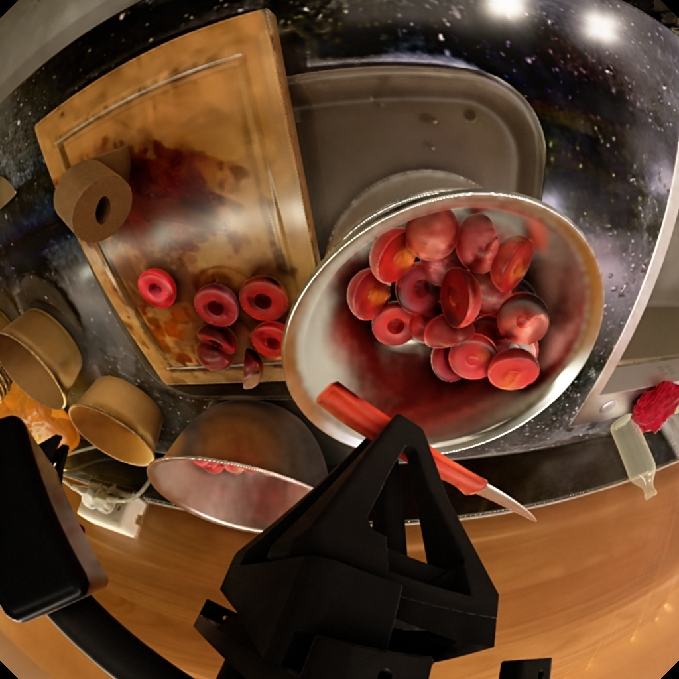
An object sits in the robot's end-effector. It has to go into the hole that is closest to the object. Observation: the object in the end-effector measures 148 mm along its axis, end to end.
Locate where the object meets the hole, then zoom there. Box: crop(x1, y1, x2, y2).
crop(40, 90, 440, 490)
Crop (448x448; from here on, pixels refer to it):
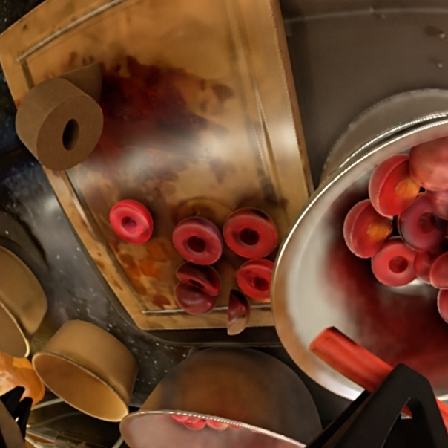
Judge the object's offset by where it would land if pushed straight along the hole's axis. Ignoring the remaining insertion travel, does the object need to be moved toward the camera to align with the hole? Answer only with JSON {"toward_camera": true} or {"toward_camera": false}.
{"toward_camera": true}
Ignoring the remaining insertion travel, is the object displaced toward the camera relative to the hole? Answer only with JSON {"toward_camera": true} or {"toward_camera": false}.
{"toward_camera": false}
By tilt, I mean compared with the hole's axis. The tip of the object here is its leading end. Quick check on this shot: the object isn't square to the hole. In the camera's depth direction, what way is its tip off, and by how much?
Toward the camera, 10°
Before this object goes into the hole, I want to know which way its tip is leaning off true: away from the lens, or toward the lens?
Toward the lens
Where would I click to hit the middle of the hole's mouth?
(71, 134)
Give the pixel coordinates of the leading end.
(316, 337)
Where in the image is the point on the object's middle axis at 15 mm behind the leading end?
(350, 359)
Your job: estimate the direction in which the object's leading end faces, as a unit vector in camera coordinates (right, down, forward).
[-0.81, -0.58, -0.11]
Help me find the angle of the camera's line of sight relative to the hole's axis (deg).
39
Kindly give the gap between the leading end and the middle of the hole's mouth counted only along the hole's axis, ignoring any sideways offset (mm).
148.0
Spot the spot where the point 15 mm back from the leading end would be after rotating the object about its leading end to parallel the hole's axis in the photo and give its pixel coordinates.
(350, 361)
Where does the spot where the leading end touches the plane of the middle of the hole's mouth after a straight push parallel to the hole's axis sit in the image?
(77, 141)
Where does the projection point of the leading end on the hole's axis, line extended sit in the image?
(316, 336)
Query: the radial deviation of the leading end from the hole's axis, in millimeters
6.6
